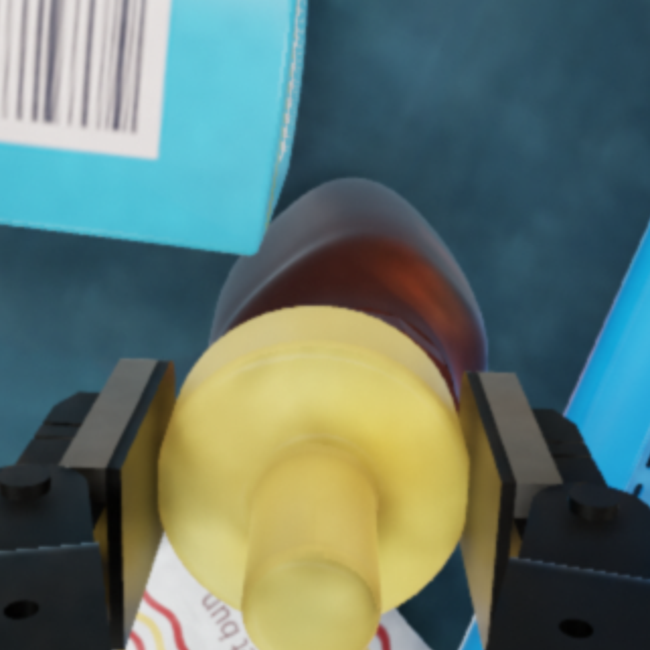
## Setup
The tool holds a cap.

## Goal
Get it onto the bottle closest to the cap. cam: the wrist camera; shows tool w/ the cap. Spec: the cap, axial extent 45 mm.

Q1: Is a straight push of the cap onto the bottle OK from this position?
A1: No. Swing the cap's back end 6° toward the camera, pivoting on its leading end. Shift the cap 0.62 cm right and 0.49 cm away from the camera. Then slide it straight on.
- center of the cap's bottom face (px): (315, 442)
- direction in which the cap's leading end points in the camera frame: [-0.03, -0.29, 0.96]
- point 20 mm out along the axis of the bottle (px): (361, 467)
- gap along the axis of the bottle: 2.18 cm
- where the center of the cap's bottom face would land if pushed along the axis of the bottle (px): (314, 399)
